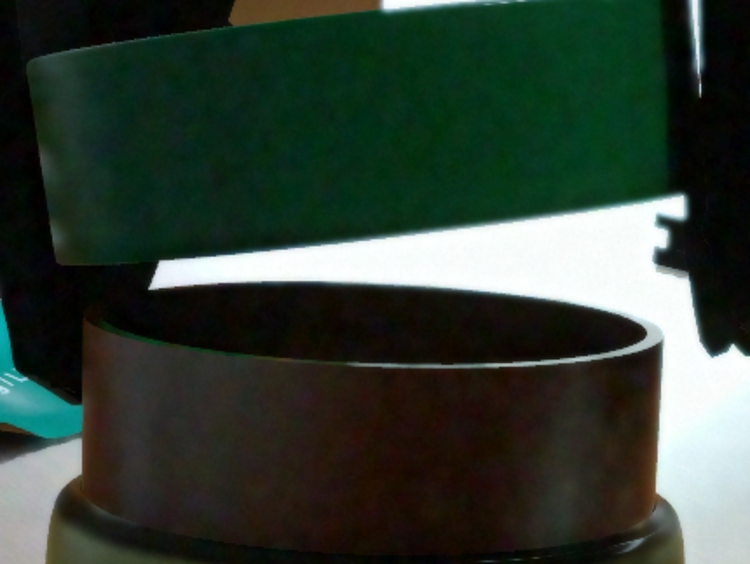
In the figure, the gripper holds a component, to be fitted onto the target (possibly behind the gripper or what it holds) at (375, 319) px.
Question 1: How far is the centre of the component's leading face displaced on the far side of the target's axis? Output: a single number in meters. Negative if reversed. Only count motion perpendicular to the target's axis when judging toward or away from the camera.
+0.0011

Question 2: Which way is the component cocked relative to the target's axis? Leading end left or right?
right

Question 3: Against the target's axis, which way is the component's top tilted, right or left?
left

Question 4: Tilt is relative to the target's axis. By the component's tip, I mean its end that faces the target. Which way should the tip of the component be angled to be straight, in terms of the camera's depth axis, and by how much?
Away from the camera, 4°

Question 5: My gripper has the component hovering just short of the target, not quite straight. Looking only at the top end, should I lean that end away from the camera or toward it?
Toward the camera.
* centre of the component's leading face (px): [384, 224]
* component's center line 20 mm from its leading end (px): [360, 26]
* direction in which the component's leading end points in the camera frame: [0.11, 0.98, 0.15]
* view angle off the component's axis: 88°
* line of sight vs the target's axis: 82°
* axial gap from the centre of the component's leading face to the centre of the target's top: 0.0096 m
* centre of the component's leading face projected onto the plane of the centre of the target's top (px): [381, 318]
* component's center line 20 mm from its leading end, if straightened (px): [390, 24]
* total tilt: 10°
